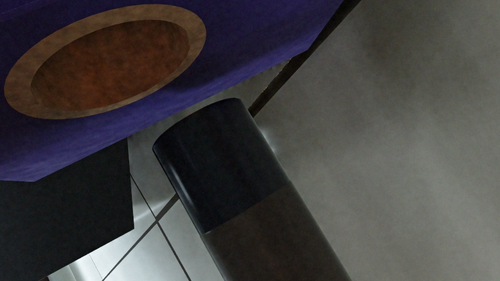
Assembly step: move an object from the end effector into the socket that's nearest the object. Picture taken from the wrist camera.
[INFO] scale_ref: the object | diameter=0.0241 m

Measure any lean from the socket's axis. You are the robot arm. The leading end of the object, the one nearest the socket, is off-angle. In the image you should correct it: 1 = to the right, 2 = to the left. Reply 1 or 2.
1

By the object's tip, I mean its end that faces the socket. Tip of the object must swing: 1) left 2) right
2

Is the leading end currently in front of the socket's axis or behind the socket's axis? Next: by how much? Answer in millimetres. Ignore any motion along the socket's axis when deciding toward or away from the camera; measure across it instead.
16.5 mm behind

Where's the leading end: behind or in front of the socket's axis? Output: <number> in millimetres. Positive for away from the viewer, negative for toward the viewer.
16.5

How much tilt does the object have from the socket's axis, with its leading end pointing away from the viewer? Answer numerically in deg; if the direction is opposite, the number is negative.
2.8

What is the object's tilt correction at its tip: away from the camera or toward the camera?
The tip needs 2.8° toward the camera.

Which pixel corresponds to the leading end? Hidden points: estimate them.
x=198, y=125

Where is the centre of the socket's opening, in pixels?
x=120, y=71

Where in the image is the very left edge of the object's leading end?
x=152, y=150

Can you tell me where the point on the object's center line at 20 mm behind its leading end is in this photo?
x=241, y=198

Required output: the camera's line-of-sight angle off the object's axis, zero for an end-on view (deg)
76.2

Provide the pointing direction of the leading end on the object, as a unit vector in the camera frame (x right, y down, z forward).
[-0.51, -0.85, 0.12]

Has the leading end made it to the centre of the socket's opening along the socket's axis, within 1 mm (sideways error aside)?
no

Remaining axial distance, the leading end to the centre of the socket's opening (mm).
12.3 mm

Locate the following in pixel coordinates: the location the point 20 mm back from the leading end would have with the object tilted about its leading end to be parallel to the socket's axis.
x=238, y=199

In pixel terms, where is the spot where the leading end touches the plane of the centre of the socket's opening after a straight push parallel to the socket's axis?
x=174, y=81
